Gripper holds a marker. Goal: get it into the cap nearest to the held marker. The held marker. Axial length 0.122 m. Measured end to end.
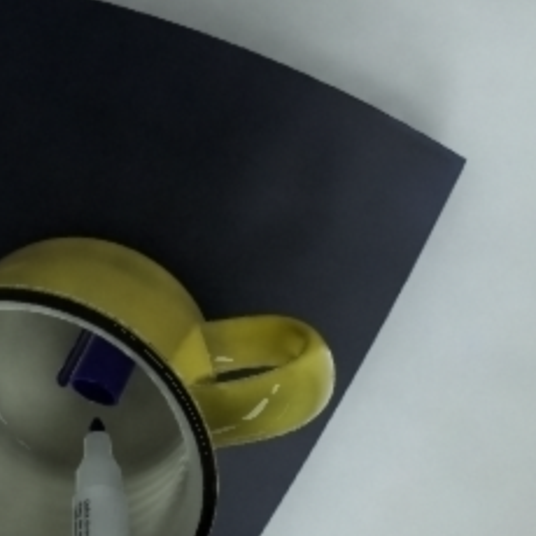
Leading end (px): (96, 418)
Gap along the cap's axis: 6 mm
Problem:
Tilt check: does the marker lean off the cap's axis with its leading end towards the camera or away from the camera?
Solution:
Away
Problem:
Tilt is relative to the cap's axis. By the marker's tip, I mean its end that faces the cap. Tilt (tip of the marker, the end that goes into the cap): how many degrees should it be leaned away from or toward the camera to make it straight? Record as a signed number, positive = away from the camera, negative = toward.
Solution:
-22°
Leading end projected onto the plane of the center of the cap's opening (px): (104, 402)
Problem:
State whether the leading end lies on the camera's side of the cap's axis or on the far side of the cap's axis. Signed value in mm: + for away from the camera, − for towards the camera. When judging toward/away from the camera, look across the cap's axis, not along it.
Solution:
3
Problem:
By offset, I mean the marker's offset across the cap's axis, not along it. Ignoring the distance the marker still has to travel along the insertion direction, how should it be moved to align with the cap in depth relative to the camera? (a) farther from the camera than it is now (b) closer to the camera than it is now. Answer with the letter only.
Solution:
b
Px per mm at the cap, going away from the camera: 1.3
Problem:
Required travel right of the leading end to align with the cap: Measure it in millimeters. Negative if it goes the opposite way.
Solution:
-4
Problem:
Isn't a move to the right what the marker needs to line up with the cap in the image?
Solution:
No
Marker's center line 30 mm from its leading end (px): (99, 505)
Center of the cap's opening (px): (93, 392)
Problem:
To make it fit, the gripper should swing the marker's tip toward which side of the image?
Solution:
Right
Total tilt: 30°
